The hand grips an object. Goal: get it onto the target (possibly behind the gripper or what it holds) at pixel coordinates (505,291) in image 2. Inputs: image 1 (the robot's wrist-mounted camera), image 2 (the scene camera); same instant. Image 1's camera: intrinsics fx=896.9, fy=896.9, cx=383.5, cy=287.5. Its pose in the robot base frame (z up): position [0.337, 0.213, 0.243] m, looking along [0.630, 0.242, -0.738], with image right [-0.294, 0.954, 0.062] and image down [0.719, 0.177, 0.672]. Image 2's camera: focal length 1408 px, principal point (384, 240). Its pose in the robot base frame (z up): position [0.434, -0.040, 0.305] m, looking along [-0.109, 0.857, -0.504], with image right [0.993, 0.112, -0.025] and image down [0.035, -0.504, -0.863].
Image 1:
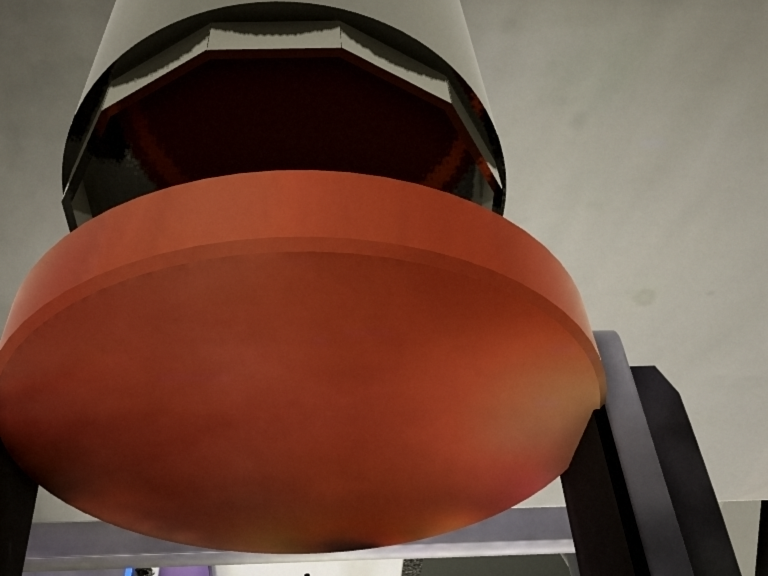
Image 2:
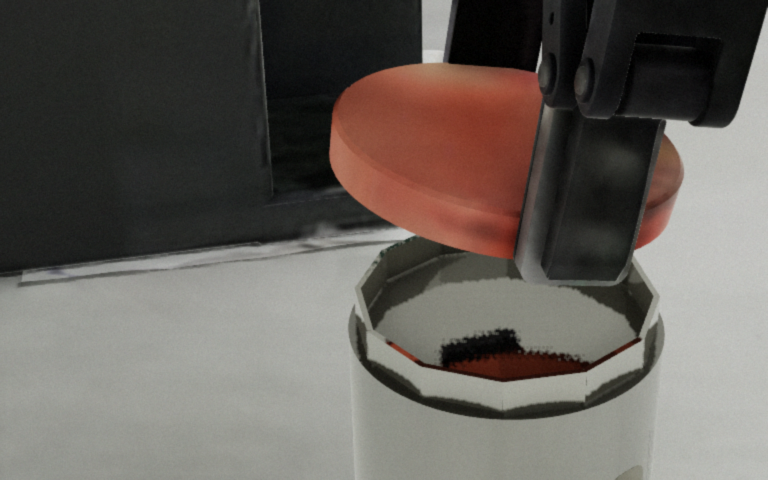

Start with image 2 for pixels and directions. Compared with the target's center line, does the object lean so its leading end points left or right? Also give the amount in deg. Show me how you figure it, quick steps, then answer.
Leading end at (500, 174)
10 mm back along its center line: (508, 132)
If it were straight, that would be at (501, 133)
The difference has a component of 7.5 px right
At about 4.65 px/mm, that's 7.5 / 4.65 = 1.6 mm
Its rear end leans asin(1.6 / 10) = 9° that way, so its leading end points left
Answer: 9° left
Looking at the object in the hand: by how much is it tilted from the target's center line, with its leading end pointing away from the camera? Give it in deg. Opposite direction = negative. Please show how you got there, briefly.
Leading end at (500, 174)
10 mm back along its center line: (508, 132)
If it were straight, that would be at (501, 133)
The difference has a component of 0.7 px away from the camera
At about 2.03 px/mm, that's 0.7 / 2.03 = 0.3 mm
Its rear end leans asin(0.3 / 10) = 2° that way, so its leading end points towards the camera
Answer: -2
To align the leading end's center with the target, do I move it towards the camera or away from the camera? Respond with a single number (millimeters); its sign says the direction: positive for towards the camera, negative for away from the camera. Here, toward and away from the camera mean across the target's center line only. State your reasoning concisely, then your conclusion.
Image 2: leading end at (500, 174), target at (505, 291)
Image 1: leading end at (305, 372), target at (288, 242)
Let g be the gap along the axis, d the offset away from image 2's camera, and s the offset to the right in image 2
s ≈ -1.7 mm
In image 2 it looks 25.8 mm out along the axis: 0.84 g + 0.54 d = 25.8
In image 1 it looks 2.8 mm across the axis (right is positive): 0.98 d - 0.18 s = 2.8
Solving: g = 29.1 mm, d = 2.5 mm
Answer: 2.5
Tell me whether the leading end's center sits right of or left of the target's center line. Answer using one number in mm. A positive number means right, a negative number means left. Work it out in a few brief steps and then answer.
Leading end at (500, 174), target at (505, 291)
Gap along the axis ≈ 29.0 mm
Pushed straight on, it lands at (498, 285)
Its miss has a component of 7.5 px left
Scale that way ≈ 4.38 px/mm
Offset = 7.5 / 4.38 = 1.7 mm
Answer: -1.7
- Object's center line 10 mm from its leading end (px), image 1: (305, 437)
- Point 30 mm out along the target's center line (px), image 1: (284, 383)
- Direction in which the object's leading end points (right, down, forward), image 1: [-0.05, -0.79, 0.62]
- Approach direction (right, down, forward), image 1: [-0.06, -0.67, 0.74]
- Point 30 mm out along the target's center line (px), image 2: (508, 175)
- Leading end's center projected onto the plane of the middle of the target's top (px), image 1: (306, 236)
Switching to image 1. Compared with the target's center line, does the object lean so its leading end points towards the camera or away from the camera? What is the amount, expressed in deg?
10° towards
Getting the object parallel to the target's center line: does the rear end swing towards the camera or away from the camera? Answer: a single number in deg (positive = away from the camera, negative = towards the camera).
-10
